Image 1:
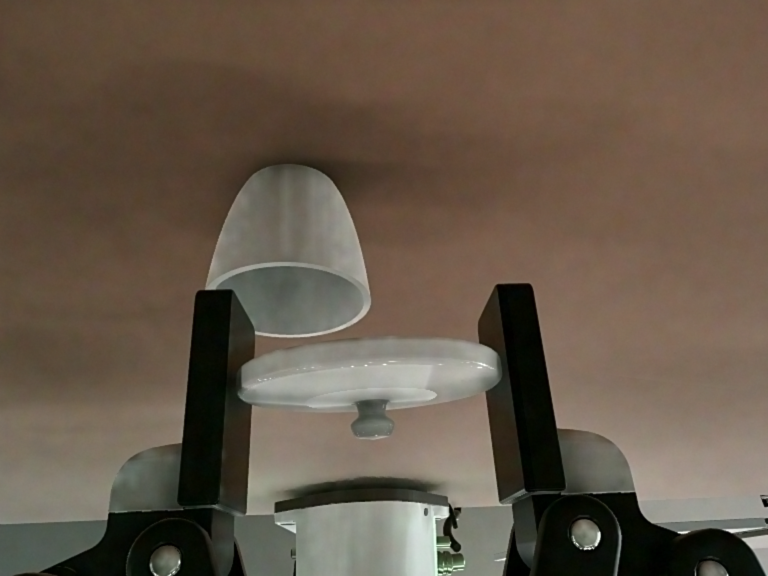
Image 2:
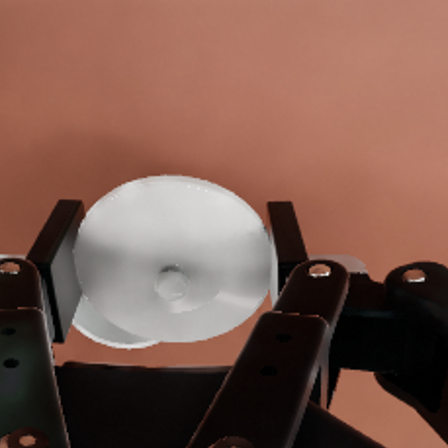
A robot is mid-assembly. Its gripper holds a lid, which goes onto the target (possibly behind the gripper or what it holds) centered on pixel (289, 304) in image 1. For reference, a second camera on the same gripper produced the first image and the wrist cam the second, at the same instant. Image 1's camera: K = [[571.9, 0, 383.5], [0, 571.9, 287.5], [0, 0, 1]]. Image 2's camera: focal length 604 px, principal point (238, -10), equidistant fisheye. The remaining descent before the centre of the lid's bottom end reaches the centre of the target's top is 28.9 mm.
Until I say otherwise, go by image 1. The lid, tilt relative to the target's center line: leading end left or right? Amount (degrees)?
1° left
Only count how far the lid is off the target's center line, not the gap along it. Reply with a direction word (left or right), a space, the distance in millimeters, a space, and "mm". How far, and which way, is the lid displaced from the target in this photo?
right 18 mm
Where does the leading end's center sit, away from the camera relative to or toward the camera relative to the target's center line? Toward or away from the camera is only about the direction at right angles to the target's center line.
toward
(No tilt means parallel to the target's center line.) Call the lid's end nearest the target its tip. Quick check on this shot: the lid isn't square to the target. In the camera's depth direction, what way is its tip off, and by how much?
Toward the camera, 8°
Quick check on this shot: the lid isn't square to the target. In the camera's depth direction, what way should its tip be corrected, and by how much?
Away from the camera, 8°
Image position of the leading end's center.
(369, 369)
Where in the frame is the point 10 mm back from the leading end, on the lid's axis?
(372, 420)
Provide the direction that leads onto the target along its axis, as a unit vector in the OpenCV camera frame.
[-0.06, -0.88, 0.47]
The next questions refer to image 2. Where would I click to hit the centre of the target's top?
(121, 294)
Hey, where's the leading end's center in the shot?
(173, 260)
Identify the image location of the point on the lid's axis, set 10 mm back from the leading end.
(172, 283)
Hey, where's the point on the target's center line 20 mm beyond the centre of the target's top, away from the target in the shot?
(112, 327)
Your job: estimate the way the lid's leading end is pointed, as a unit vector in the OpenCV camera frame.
[-0.06, -0.15, 0.99]
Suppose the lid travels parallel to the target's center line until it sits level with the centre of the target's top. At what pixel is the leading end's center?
(179, 219)
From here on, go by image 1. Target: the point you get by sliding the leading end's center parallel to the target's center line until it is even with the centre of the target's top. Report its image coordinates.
(363, 246)
